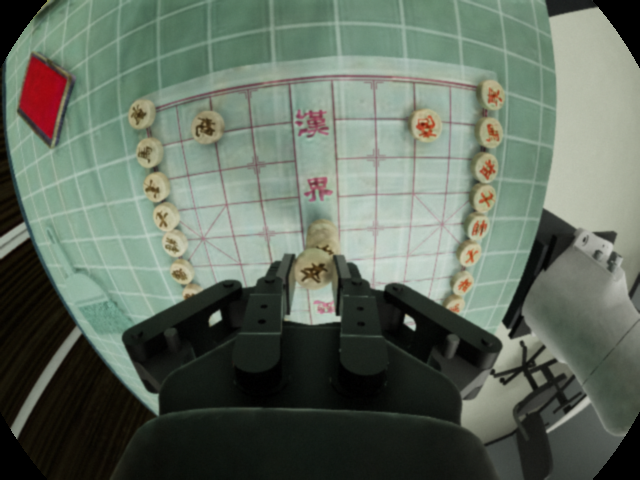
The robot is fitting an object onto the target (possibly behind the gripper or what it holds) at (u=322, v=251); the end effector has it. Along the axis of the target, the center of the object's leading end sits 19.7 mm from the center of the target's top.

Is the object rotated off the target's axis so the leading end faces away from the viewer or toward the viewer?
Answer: Away

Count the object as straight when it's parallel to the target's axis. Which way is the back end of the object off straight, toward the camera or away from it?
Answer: Toward the camera, by 11°.

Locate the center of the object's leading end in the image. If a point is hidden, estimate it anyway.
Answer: (313, 266)

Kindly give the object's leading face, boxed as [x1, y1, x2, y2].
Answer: [294, 247, 333, 283]

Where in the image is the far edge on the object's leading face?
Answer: (313, 283)

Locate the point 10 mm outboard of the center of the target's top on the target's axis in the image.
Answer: (322, 258)

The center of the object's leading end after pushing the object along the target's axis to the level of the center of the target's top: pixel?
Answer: (314, 250)
